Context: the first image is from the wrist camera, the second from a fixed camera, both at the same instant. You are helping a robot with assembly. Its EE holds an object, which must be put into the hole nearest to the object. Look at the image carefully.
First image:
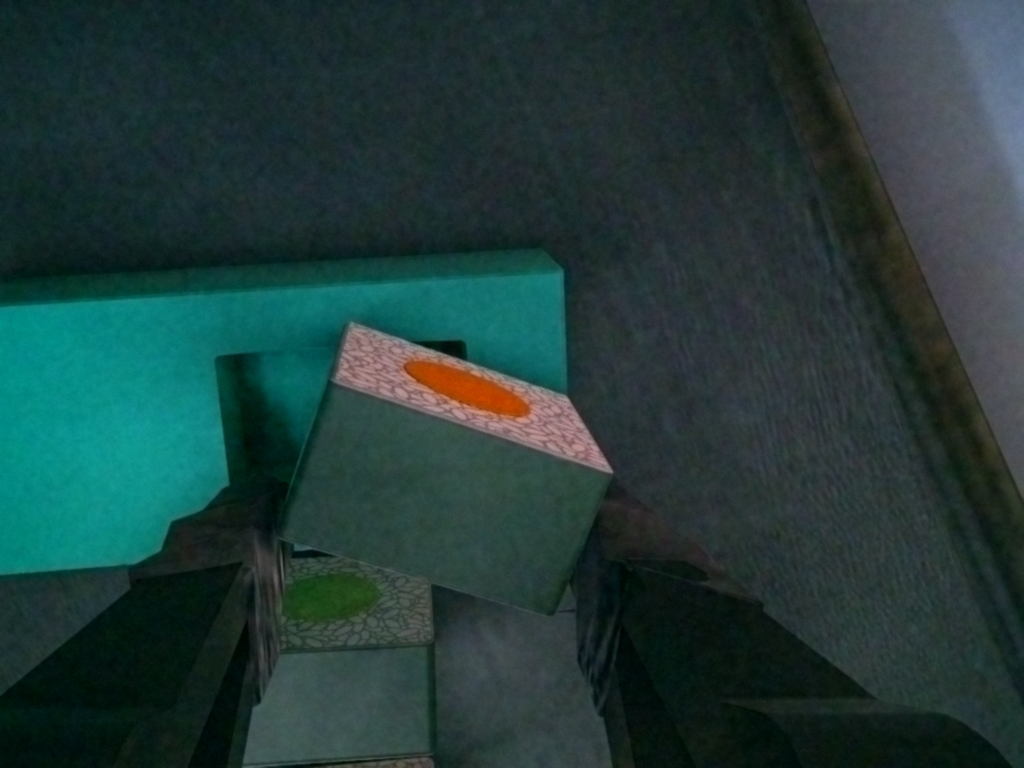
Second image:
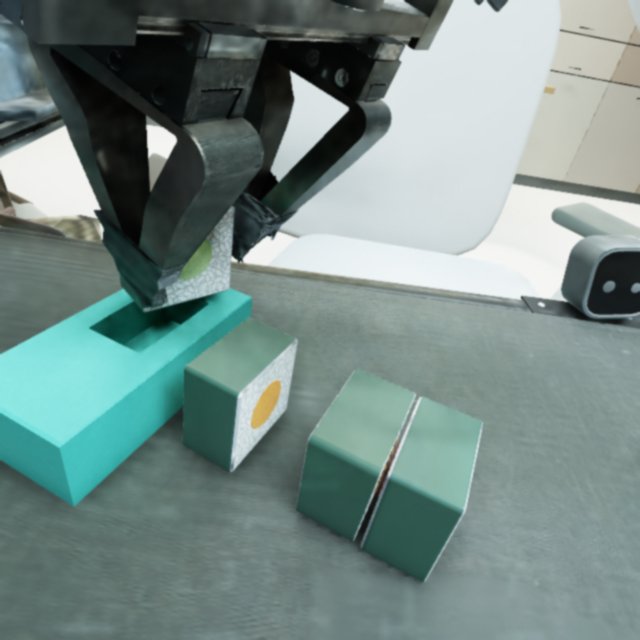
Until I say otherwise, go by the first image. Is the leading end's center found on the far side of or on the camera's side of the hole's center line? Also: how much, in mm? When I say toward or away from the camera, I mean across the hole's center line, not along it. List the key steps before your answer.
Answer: The first image: leading end at (437, 419), hole at (347, 418)
The second image: leading end at (176, 288), hole at (152, 315)
Let g be the gap along the axis, d the offset away from the first image's camera, and s the offset to the right in the first image
s ≈ 14.1 mm
In the first image it looks -2.2 mm out along the axis: 0.29 g + 0.95 d - 0.14 s = -2.2
In the second image it looks 10.1 mm out along the axis: 0.82 g - 0.44 d + 0.37 s = 10.1
Solving: g = 5.0 mm, d = -1.8 mm
Answer: Camera's side, 1.8 mm

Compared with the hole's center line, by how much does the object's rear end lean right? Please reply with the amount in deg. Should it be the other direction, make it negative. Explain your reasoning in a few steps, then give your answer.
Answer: Leading end at (437, 419)
30 mm back along its center line: (446, 486)
If it were straight, that would be at (444, 485)
The difference has a component of 2.1 px right
At about 7.79 px/mm, that's 2.1 / 7.79 = 0.3 mm
Its rear end leans asin(0.3 / 30) = 1° that way, so its leading end points left
Answer: +1

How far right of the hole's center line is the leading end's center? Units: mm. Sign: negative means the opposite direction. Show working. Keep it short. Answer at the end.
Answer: Leading end at (437, 419), hole at (347, 418)
Gap along the axis ≈ 5.0 mm
Pushed straight in, it lands at (436, 410)
Its miss has a component of 88.4 px right
Scale that way ≈ 6.28 px/mm
Offset = 88.4 / 6.28 = 14.1 mm
Answer: +14.1

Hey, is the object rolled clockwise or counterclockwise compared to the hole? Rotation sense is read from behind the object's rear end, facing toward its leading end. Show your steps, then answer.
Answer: Across its leading end, its midline runs from (324, 382) to (545, 455)
Matched to the hole, that would run from (318, 428) to (553, 410)
So it's rolled about 23° clockwise
Answer: Clockwise

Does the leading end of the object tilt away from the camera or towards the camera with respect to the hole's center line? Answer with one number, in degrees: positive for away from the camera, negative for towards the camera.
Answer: 0
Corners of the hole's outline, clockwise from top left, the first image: (213, 354), (465, 337), (474, 479), (231, 498)
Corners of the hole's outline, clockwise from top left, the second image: (87, 327), (163, 284), (210, 304), (139, 353)
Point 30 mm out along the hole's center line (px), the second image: (148, 244)
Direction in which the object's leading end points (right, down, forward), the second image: [-0.17, 0.81, 0.56]
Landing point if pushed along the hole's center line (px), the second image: (177, 299)
